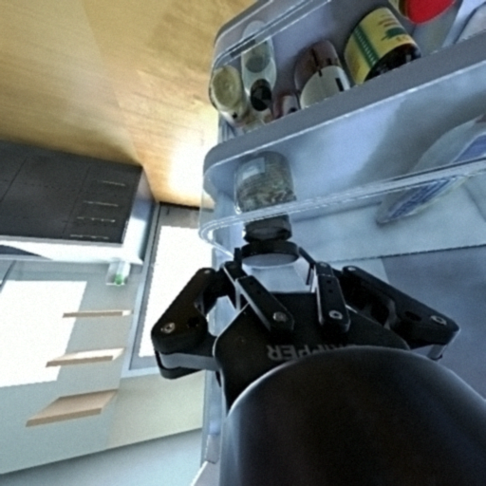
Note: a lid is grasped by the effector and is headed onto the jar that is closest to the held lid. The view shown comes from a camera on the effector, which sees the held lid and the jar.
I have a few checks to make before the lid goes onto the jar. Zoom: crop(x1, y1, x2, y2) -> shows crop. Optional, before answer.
crop(220, 190, 320, 290)
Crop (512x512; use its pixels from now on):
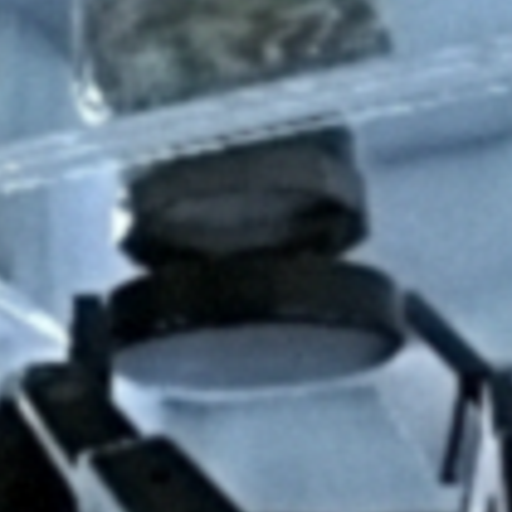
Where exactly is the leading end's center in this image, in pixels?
(245, 304)
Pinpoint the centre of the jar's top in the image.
(242, 242)
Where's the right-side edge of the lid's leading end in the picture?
(398, 294)
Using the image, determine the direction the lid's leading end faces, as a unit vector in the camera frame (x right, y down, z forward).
[-0.02, -0.94, 0.34]
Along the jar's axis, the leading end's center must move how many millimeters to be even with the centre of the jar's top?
14.4 mm
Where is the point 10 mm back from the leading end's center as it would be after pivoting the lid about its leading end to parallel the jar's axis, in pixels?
(248, 353)
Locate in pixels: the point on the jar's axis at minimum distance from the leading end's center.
(246, 307)
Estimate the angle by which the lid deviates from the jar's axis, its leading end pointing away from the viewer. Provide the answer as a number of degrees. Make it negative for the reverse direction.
-1
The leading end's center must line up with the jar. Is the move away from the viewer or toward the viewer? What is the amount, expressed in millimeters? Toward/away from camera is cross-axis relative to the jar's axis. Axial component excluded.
Unclear from this view: somewhere between 2.0 mm toward and 10.0 mm away. A closer look or another angle would help.
